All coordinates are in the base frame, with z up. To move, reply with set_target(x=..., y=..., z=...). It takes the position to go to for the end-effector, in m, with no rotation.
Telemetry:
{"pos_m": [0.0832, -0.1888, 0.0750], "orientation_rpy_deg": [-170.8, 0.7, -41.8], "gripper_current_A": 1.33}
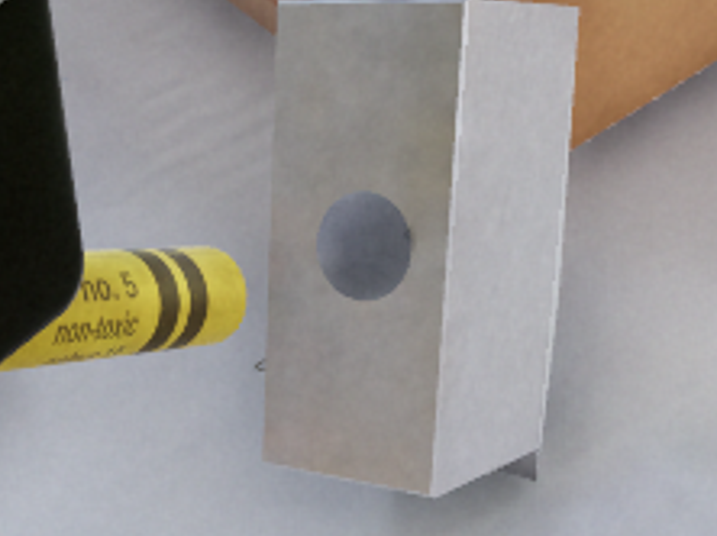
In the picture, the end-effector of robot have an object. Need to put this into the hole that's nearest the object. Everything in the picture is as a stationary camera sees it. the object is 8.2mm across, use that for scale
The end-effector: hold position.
set_target(x=0.0832, y=-0.1888, z=0.0750)
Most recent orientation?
[-170.8, 0.7, -41.8]
